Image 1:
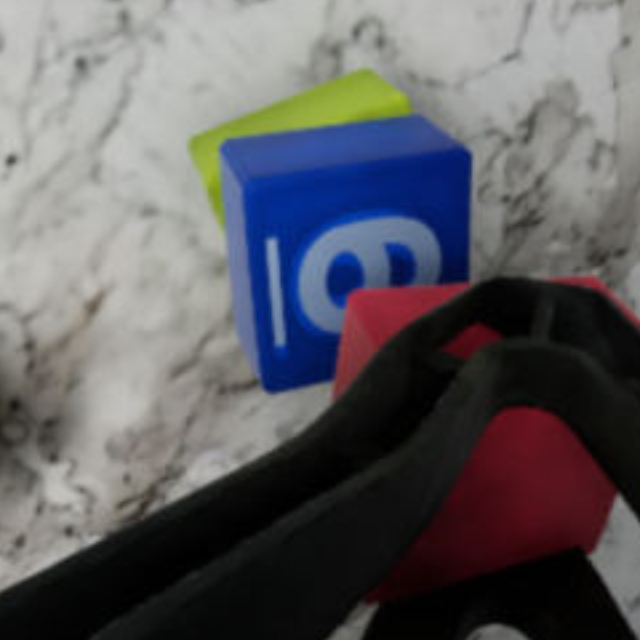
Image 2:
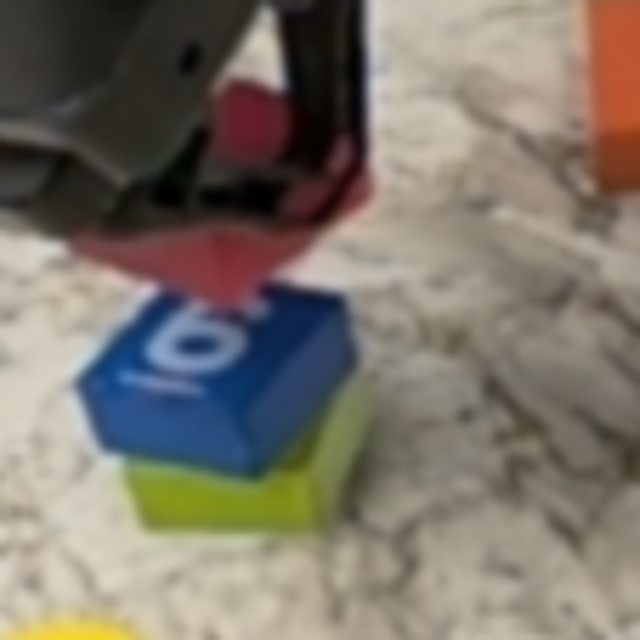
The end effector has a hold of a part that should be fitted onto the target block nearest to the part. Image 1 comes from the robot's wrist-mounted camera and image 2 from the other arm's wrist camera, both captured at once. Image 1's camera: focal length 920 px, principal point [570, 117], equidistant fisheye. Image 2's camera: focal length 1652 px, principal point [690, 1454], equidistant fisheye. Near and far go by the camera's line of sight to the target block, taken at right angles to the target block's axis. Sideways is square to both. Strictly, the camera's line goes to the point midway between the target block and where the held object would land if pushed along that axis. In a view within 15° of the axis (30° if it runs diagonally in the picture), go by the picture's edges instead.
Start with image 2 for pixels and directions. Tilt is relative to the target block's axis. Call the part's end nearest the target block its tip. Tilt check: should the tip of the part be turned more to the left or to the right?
right

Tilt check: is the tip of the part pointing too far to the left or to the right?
left

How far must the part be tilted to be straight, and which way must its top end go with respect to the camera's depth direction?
5 degrees, top end away from the camera

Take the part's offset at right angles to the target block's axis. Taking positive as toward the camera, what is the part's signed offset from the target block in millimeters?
+2 mm

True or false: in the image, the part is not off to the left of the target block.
True

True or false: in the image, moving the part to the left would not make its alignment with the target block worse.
True

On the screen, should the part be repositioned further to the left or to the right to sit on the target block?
It should be repositioned further to the left.

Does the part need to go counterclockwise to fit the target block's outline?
Yes

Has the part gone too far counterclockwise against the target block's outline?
No
